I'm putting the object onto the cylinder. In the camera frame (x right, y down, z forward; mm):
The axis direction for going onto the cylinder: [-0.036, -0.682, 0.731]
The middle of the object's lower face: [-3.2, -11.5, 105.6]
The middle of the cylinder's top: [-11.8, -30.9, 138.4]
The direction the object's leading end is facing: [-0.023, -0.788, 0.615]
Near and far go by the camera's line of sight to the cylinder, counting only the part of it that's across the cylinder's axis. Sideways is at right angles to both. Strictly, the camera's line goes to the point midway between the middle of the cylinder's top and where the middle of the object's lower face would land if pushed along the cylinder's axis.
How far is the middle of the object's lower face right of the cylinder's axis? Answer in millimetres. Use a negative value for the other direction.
7
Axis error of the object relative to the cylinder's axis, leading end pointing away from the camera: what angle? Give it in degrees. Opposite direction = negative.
-9
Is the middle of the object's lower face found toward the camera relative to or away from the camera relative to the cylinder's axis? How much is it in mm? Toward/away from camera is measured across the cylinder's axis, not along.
toward, 9 mm
